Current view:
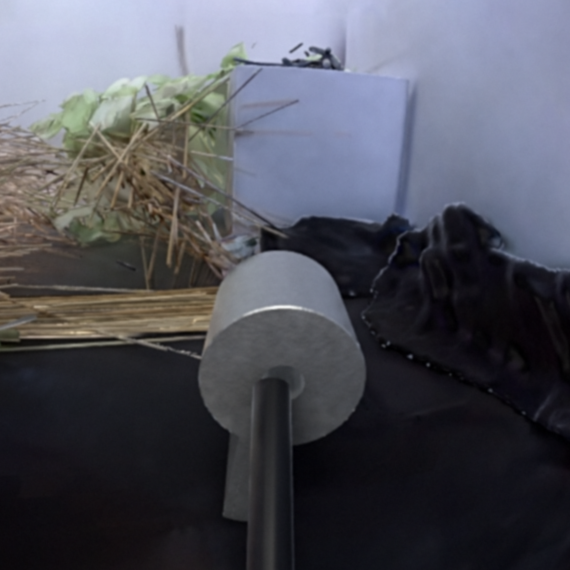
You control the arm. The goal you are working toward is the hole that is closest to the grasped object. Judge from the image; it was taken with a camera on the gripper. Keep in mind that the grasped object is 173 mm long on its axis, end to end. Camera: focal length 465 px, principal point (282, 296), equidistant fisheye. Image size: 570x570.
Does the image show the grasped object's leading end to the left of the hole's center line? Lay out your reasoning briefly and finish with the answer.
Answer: Leading end at (271, 388), hole at (282, 383)
Gap along the axis ≈ 2.4 mm
Pushed straight in, it lands at (271, 384)
Its miss has a component of 11.3 px left
Scale that way ≈ 2.98 px/mm
Offset = 11.3 / 2.98 = 3.8 mm
Answer: Yes
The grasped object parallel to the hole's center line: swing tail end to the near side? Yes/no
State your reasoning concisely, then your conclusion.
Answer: If it were straight, the grasped object would be seen about 34° from end-on
It's seen about 54° from end-on
Its tail end leans 54 - 34 = 20° to the far side, so its leading end points to the near side
Answer: Yes
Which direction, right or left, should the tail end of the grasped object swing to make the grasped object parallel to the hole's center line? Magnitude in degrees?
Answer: Right, 2°
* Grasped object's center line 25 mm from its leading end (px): (270, 455)
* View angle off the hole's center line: 34°
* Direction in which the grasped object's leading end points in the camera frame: [0.00, -0.68, 0.73]
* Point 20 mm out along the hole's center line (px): (285, 420)
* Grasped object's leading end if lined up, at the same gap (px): (283, 387)
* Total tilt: 20°
